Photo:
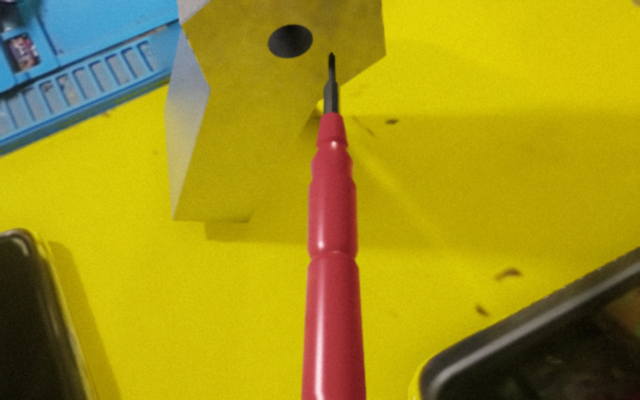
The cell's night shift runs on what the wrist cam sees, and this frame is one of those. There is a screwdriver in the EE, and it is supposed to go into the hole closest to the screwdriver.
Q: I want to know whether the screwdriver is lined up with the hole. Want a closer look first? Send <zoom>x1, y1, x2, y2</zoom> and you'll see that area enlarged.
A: <zoom>240, 0, 430, 190</zoom>
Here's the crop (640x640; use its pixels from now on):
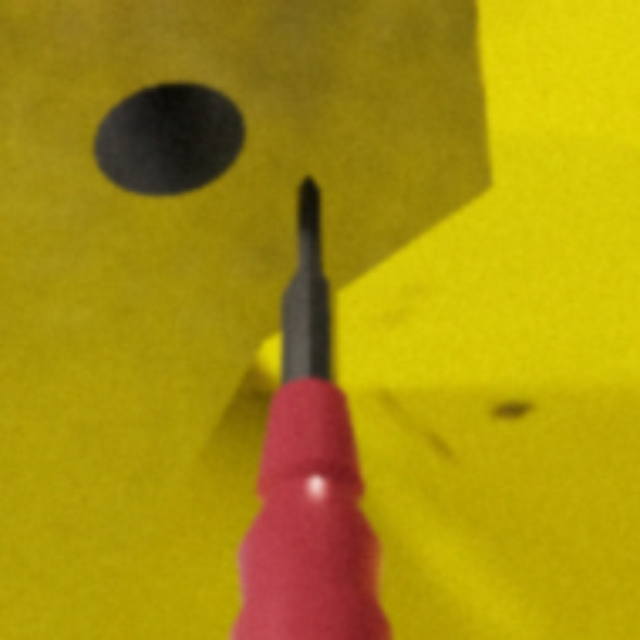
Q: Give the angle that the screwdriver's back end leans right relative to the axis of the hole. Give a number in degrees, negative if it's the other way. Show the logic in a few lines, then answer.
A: Leading end at [308, 174]
30 mm back along its center line: [310, 529]
If it were straight, that would be at [401, 519]
The difference has a component of 90.3 px left
At about 15.99 px/mm, that's 90.3 / 15.99 = 5.6 mm
Its back end leans asin(5.6 / 30) = 11° that way, so its leading end points right
Answer: -11
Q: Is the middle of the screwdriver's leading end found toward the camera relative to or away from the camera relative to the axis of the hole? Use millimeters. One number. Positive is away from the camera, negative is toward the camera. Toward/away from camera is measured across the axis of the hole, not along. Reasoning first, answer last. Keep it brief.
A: Leading end at [308, 174], hole at [169, 141]
Gap along the axis ≈ 2.0 mm
Pushed straight in, it lands at [303, 153]
Its miss has a component of 45.5 px away from the camera
Scale that way ≈ 10.37 px/mm
Offset = 45.5 / 10.37 = 4.4 mm
Answer: +4.4
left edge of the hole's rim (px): [95, 160]
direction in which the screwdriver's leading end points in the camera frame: [0.00, -0.86, 0.51]
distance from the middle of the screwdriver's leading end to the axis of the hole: 9.8 mm
